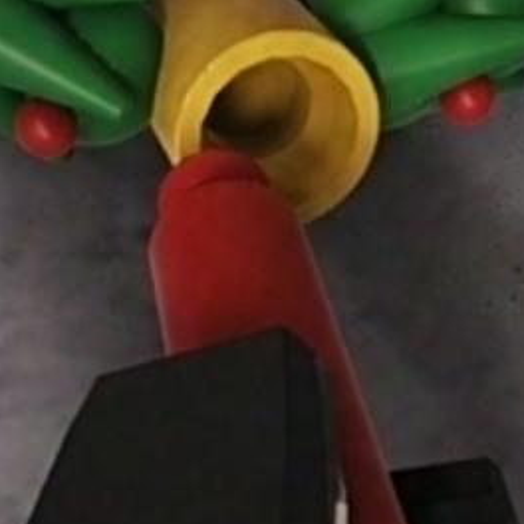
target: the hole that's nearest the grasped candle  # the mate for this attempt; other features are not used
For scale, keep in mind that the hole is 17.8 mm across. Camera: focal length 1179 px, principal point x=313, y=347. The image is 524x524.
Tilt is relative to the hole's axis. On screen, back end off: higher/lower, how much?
Lower, 7°
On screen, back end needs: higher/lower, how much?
Higher, 7°
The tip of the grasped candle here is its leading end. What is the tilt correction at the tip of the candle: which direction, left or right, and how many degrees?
Left, 7°
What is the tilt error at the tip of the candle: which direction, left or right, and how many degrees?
Right, 7°
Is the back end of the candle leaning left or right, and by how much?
Left, 7°
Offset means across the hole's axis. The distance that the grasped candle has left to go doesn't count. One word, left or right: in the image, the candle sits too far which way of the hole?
left
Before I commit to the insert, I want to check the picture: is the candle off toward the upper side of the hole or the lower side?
It's off toward the lower side in the picture.
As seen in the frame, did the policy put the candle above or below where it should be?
Below
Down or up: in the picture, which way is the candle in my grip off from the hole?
down
